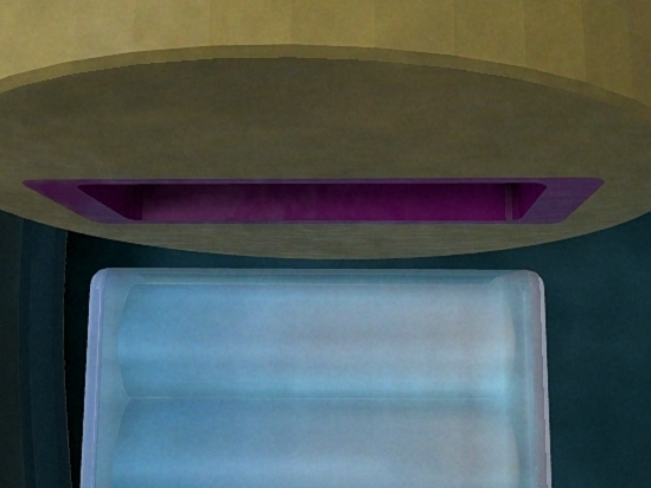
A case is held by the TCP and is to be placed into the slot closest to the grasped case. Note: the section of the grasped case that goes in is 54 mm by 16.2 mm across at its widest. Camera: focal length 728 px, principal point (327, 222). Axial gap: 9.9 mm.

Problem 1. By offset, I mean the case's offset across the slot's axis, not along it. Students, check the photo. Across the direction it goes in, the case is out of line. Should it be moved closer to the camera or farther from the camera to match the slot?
Farther

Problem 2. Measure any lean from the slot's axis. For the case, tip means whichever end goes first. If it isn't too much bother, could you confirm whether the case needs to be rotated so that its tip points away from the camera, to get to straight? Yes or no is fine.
Yes

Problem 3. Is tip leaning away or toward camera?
toward

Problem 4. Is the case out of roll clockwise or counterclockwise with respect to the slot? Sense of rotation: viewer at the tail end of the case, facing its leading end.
Clockwise

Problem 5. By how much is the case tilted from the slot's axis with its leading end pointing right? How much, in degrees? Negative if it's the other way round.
-1

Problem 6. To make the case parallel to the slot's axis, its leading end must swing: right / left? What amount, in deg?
Right, 1°

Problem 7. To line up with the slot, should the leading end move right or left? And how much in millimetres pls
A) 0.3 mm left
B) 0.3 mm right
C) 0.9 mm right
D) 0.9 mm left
D

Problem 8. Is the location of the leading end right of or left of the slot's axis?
Right

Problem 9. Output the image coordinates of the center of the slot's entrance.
(312, 204)

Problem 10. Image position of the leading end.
(318, 271)

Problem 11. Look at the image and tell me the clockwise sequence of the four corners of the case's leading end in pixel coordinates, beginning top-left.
(88, 264), (545, 267), (512, 277), (123, 275)

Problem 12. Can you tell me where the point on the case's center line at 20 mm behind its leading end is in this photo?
(317, 432)

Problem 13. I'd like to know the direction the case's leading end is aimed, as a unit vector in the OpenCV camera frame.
[0.00, -0.99, 0.15]

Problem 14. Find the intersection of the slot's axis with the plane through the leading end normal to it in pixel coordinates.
(311, 276)

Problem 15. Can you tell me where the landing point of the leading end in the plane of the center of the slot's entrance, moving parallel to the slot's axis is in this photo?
(319, 196)
